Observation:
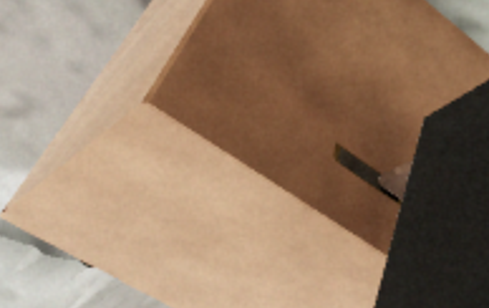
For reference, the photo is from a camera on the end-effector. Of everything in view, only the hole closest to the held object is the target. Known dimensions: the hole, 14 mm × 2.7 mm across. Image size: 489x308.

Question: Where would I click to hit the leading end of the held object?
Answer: (401, 199)
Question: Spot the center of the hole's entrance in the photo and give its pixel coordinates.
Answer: (370, 175)
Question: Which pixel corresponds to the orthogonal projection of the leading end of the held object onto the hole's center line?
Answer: (379, 171)
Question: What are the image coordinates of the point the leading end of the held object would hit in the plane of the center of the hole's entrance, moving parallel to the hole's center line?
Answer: (392, 203)
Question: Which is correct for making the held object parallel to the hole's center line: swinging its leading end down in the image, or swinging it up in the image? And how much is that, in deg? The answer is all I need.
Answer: Down, 2°
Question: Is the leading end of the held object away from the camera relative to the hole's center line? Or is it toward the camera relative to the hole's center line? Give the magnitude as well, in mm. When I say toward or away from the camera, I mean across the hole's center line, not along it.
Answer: Away, 1.9 mm
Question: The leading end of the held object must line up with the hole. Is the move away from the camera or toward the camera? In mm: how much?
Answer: Toward, 1.9 mm
